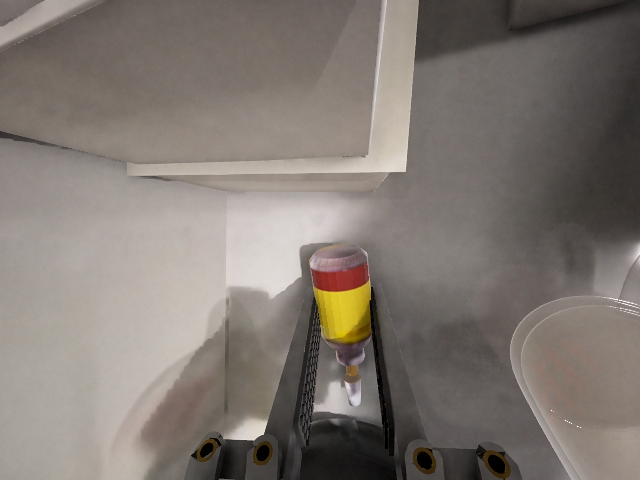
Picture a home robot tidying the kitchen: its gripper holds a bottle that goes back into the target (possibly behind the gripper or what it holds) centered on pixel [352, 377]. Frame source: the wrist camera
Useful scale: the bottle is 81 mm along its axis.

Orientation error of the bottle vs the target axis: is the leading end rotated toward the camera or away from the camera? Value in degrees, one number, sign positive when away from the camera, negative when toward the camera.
7

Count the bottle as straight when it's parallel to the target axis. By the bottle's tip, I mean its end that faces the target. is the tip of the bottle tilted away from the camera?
yes

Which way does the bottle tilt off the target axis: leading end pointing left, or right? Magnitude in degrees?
right, 1 degree

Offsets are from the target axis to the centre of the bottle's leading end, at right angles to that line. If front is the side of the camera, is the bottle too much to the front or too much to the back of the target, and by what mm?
Too much to the back, 4.4 mm.
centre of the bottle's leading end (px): (352, 371)
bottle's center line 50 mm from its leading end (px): (343, 300)
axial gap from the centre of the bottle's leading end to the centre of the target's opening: 0.8 mm
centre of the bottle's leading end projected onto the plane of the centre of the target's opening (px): (352, 372)
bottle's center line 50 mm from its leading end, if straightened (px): (344, 295)
